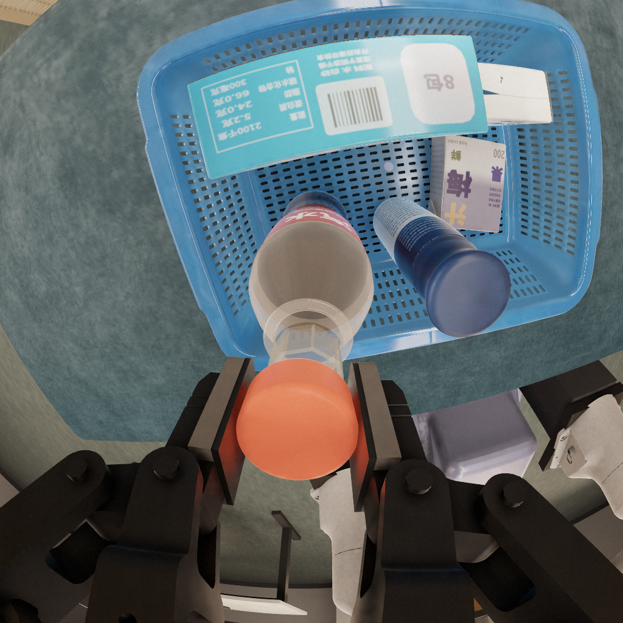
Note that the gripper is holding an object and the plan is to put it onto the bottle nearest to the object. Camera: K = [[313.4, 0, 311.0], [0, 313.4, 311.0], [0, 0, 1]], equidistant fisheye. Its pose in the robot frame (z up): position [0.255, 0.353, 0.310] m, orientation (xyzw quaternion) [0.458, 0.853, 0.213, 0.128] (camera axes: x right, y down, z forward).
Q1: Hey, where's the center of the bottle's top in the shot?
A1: (305, 378)
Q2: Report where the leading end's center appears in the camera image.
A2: (298, 404)
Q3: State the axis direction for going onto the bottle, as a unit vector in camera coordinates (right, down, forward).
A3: [0.02, -0.48, 0.88]
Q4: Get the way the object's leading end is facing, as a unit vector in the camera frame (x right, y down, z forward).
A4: [-0.01, -0.25, 0.97]
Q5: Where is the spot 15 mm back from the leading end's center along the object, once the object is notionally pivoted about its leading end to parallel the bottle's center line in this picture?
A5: (295, 446)
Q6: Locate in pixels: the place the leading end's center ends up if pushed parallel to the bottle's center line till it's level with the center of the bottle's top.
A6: (300, 378)
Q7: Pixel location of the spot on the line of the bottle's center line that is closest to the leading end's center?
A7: (304, 404)
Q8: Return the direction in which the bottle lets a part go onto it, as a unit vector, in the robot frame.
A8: [0.00, 0.00, -1.00]
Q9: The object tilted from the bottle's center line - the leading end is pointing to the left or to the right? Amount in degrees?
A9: left, 0.7°
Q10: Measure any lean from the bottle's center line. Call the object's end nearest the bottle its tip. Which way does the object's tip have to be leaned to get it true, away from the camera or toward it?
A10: Toward
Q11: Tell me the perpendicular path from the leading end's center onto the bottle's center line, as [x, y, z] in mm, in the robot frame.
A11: [-0.8, 1.3, 0.0]
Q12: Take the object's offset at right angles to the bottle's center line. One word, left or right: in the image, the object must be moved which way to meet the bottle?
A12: right
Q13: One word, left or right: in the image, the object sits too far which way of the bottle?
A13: left
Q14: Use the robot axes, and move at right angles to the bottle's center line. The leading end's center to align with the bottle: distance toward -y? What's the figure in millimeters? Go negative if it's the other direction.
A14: -1.3
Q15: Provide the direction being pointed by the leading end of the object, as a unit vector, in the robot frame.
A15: [0.22, 0.11, -0.97]
